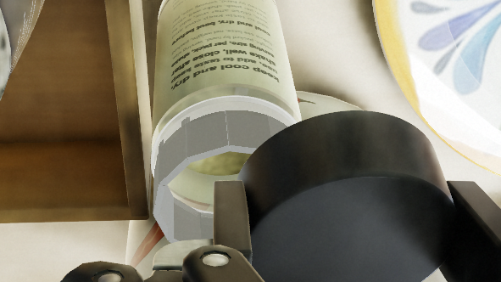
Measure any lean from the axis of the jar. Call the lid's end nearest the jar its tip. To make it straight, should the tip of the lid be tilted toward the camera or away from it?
The tip should be tilted 4° away from the camera.
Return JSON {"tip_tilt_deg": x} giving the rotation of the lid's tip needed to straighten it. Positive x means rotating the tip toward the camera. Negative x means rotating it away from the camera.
{"tip_tilt_deg": -4}
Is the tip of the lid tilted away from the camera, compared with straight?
No
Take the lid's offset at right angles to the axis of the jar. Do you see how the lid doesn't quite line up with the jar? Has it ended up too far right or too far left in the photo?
It's ended up too far right.
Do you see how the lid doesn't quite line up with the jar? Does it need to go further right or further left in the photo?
It needs to go further left.
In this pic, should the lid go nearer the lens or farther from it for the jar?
Farther
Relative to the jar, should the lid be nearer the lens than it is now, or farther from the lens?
Farther
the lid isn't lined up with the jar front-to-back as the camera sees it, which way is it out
forward, toward the camera
